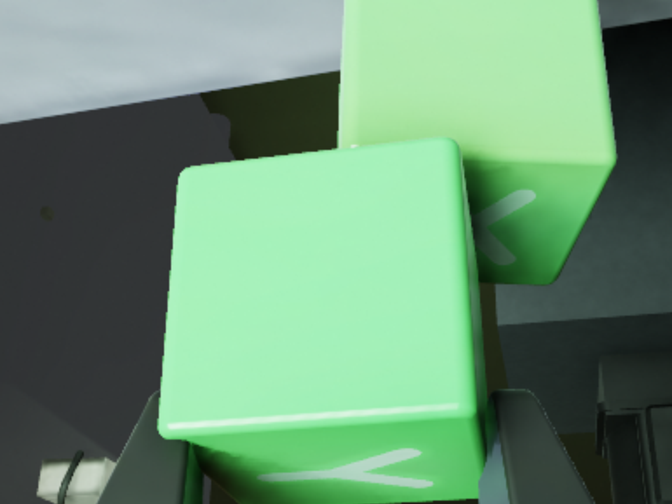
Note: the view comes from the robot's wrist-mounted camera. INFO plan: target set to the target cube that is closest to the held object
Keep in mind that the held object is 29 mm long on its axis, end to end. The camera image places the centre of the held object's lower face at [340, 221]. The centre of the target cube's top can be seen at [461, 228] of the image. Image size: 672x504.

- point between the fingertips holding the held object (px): [329, 410]
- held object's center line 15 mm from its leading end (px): [341, 341]
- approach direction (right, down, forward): [0.02, -0.90, 0.43]
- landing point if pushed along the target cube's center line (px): [341, 210]
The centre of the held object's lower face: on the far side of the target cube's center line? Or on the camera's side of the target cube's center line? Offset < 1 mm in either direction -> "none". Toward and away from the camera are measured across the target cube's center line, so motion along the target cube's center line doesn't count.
camera's side
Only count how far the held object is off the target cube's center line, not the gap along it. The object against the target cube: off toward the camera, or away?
toward the camera
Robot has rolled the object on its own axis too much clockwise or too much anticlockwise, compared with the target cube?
anticlockwise
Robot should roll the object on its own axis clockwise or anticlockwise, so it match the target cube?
clockwise
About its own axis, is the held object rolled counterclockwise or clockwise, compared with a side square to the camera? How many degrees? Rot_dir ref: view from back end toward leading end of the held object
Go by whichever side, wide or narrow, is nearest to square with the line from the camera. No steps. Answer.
11 degrees counterclockwise
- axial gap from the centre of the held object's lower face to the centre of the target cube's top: 1.4 mm
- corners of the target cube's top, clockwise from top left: [341, 149], [623, 160], [556, 289], [333, 281]
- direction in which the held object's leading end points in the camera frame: [-0.01, -0.90, 0.43]
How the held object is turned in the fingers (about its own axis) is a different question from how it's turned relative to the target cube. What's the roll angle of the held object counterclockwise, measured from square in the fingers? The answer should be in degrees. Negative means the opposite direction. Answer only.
13
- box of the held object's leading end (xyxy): [174, 129, 478, 290]
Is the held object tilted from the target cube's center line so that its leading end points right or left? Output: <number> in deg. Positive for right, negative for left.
-1
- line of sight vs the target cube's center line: 59 degrees
